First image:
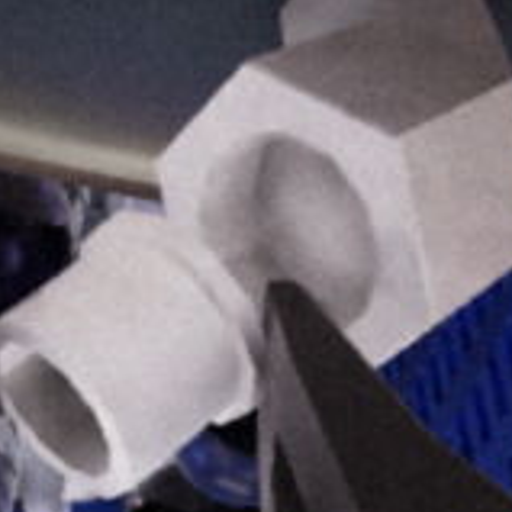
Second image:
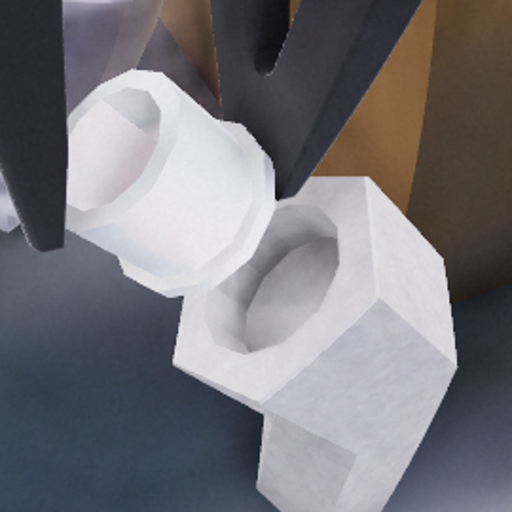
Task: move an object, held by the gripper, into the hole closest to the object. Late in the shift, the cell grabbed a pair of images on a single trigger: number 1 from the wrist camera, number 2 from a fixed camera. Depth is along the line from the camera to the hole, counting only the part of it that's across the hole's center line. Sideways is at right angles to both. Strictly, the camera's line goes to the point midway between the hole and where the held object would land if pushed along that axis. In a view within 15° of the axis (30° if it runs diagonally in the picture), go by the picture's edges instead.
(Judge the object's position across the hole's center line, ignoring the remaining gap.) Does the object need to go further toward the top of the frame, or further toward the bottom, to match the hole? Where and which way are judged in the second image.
Further toward the bottom
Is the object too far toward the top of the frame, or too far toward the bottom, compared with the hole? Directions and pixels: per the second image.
Too far toward the top
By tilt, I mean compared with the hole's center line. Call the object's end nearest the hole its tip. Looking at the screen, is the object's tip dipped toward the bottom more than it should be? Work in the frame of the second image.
No
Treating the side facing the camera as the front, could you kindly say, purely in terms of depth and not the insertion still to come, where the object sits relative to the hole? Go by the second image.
In front of it
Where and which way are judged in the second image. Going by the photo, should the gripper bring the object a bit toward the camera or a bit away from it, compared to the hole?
A bit away from the camera, 1.7 mm.
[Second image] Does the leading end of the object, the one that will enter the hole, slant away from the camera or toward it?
away
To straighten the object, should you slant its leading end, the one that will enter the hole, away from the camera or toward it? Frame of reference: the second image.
toward
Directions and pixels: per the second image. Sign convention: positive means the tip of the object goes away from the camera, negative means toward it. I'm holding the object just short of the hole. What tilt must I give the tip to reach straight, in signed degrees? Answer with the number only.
-15
